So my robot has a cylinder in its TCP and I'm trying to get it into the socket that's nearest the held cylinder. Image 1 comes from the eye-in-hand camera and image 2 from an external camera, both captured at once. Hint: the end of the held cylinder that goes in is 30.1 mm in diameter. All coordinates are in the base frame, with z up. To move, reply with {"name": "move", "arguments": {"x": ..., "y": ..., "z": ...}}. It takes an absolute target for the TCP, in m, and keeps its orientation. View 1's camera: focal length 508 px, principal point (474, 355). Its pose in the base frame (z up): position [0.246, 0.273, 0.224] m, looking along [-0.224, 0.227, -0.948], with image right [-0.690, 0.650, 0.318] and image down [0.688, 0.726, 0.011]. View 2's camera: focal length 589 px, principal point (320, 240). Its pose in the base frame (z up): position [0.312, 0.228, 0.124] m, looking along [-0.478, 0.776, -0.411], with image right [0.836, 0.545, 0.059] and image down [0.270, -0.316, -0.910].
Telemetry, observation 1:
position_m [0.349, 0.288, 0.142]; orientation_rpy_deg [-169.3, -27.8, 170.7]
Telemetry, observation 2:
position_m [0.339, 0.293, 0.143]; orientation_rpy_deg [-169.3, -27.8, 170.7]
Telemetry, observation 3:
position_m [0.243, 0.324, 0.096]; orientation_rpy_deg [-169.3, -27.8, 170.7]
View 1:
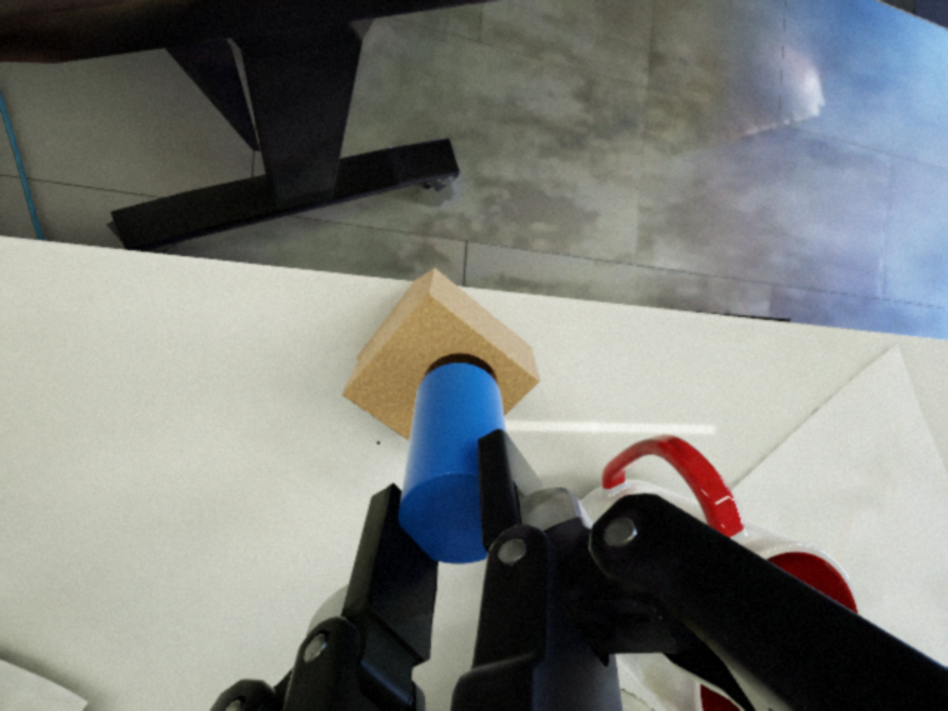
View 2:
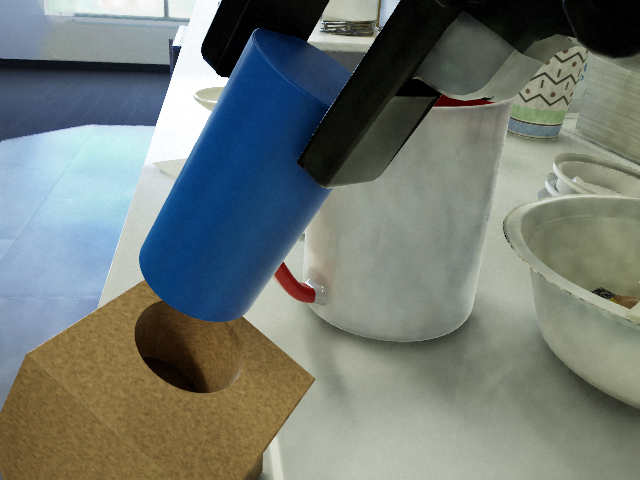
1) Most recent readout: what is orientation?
[-169.3, -27.8, 170.7]
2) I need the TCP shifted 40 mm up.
{"name": "move", "arguments": {"x": 0.243, "y": 0.324, "z": 0.136}}
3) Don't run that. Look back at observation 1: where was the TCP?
[0.349, 0.288, 0.142]
